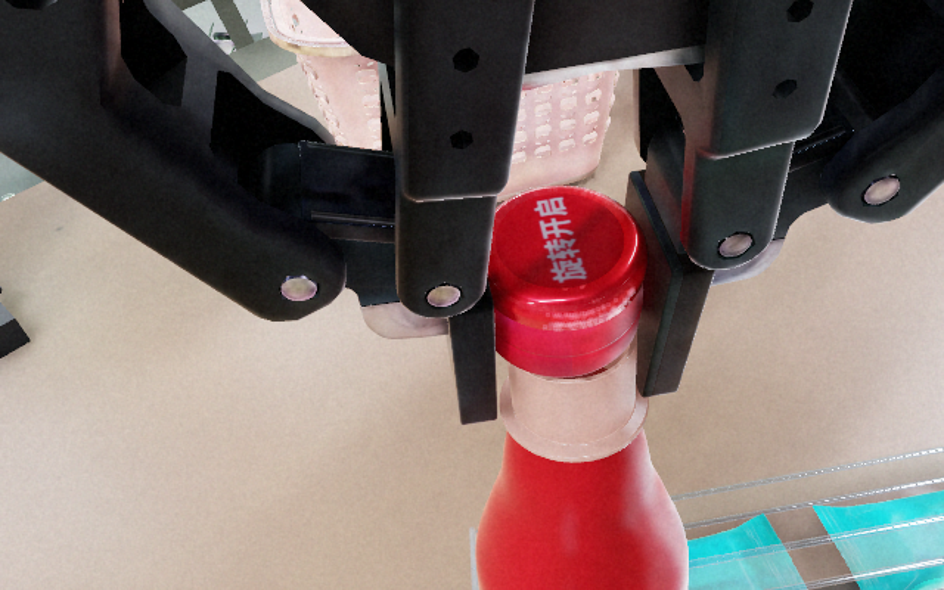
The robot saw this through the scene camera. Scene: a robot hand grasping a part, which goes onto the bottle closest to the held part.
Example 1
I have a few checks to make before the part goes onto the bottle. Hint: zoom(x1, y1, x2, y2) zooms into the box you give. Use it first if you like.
zoom(390, 160, 690, 460)
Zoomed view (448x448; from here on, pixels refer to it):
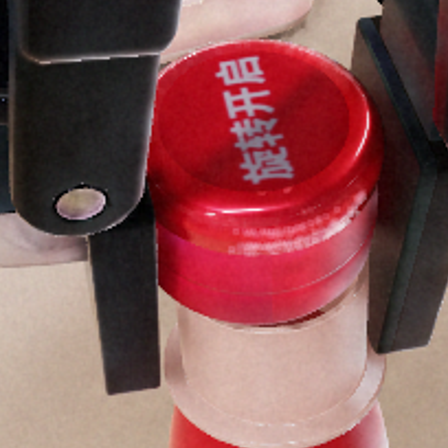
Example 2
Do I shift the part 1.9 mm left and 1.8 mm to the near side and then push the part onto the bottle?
Not yet. That move goes the wrong way. Swing the part's tail end 2° left and 11° to the far side, pivoting on its leading end. Move the part 1.9 mm right and 1.8 mm to the near side. Then slide it straight on.
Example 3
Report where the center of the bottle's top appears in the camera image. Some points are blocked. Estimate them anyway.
(268, 259)
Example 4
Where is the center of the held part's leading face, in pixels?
(251, 227)
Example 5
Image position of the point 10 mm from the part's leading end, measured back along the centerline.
(252, 173)
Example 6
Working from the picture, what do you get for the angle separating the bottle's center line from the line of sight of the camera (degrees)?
46
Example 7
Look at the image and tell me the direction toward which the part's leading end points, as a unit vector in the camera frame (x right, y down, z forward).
[0.09, 0.62, 0.78]
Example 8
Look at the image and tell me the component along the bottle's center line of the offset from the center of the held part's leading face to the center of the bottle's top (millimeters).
3.7
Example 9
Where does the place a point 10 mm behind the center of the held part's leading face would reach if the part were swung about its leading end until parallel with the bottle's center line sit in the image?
(248, 161)
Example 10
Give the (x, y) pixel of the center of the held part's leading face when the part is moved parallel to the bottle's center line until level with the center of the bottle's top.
(252, 249)
